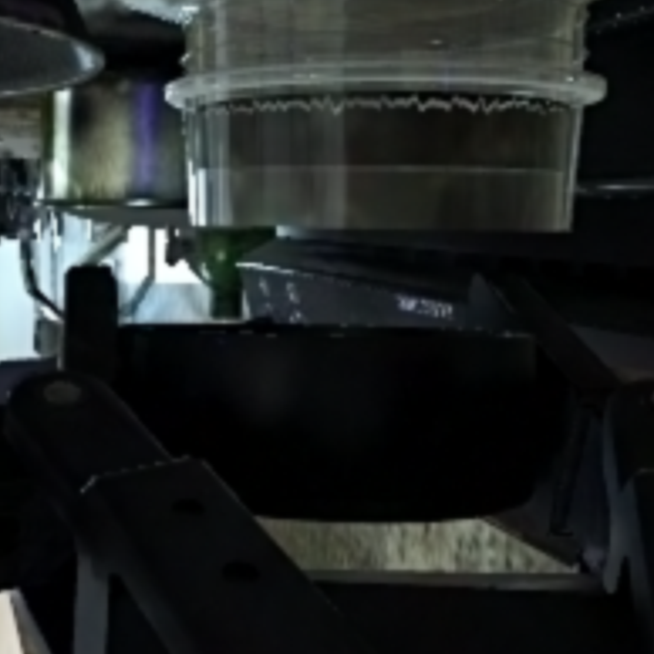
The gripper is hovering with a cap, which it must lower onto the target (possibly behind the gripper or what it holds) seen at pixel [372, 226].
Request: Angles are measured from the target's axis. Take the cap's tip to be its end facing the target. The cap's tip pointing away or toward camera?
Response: away

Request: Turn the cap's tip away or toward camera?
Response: toward

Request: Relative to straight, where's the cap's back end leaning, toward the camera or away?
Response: It's leaning toward the camera.

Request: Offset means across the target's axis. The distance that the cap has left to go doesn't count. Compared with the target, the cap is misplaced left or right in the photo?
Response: Left

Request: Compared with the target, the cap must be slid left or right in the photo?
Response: Right

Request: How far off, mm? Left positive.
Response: 7 mm
